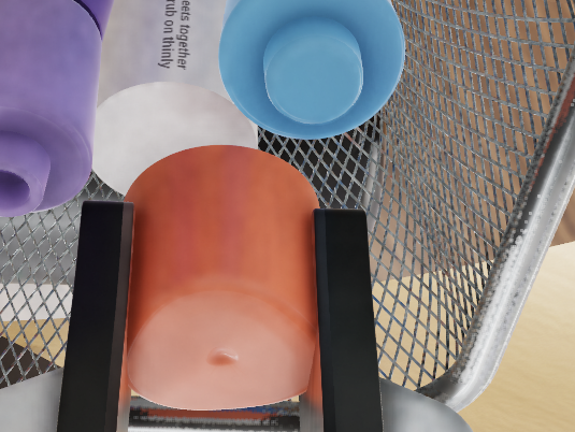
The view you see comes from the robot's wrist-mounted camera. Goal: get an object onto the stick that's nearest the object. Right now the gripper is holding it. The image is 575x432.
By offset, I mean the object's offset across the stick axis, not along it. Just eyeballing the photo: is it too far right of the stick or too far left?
It's too far right.

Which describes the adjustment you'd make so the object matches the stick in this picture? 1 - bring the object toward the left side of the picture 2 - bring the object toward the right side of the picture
1

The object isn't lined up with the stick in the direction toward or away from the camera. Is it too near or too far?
Too near

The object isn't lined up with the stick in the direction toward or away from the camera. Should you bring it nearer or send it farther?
Farther

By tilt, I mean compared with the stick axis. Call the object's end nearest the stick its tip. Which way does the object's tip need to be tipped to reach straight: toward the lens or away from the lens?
Toward the lens, by 2.3°.

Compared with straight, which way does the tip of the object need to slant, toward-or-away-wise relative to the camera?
Toward the camera
